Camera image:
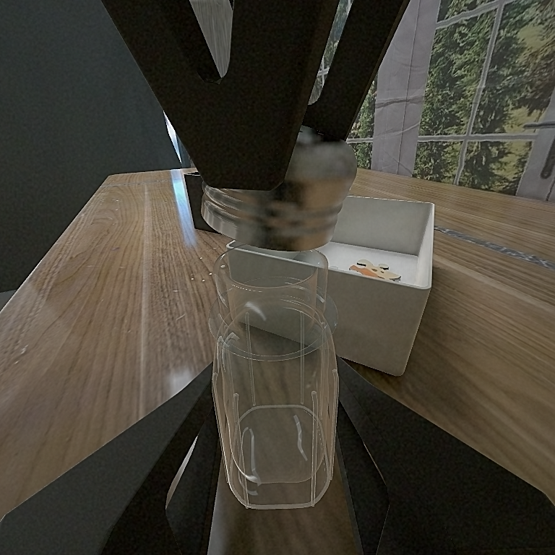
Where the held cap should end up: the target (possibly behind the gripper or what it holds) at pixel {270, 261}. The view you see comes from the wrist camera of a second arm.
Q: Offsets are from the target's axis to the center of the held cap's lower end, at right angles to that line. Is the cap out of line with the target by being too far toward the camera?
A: No
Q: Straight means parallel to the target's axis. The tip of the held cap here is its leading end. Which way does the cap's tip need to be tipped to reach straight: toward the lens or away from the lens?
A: Toward the lens, by 5°.
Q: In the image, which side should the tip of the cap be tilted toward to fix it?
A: Right
